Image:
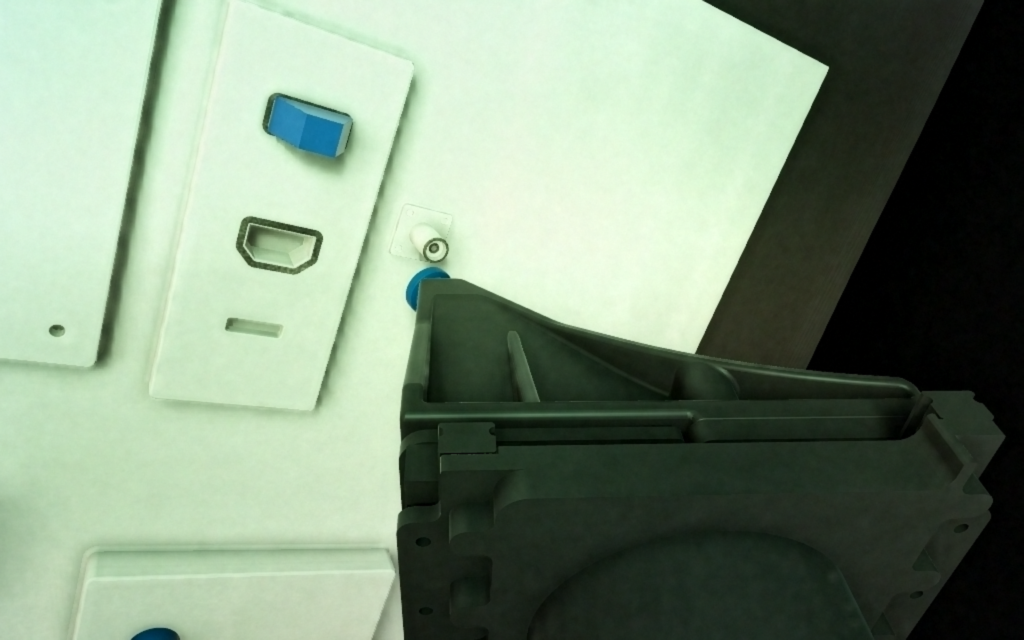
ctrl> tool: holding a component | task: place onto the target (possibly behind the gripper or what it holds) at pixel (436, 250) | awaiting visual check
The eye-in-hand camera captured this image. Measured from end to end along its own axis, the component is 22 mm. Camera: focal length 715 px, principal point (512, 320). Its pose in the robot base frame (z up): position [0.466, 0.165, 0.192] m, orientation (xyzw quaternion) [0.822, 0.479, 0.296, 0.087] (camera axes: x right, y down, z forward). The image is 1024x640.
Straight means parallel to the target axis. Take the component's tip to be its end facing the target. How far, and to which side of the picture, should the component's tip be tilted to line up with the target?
11° to the right

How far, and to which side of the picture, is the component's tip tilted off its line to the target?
11° to the left

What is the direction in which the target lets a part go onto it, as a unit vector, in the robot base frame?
[0.00, 0.00, -1.00]

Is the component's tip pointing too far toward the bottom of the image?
No

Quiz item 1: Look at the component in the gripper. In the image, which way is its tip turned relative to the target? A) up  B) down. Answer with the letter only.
A

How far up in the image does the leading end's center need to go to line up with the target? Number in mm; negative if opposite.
5.2

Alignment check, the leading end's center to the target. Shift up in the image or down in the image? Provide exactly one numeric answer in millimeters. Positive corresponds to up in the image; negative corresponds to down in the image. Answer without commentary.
5.2

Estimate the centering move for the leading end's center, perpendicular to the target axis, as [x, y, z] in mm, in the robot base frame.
[-1.6, 9.4, 0.0]

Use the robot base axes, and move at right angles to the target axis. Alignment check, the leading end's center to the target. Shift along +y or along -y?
+y

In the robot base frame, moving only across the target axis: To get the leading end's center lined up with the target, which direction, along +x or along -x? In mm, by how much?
1.6 mm -x

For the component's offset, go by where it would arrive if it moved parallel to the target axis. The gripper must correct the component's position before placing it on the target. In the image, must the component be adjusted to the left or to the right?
To the right

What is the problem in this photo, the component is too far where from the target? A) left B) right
A

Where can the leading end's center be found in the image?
(426, 287)

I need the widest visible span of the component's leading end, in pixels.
49

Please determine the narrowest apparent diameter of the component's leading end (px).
36

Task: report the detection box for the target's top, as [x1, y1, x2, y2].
[423, 237, 449, 263]

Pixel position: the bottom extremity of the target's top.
(437, 263)

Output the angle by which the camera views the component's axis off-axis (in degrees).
42

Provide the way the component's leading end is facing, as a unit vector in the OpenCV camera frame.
[-0.56, -0.51, 0.65]

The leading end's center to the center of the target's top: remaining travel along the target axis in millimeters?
14.0 mm

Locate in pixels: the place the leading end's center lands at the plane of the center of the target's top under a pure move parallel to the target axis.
(412, 270)

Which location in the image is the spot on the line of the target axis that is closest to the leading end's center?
(451, 267)
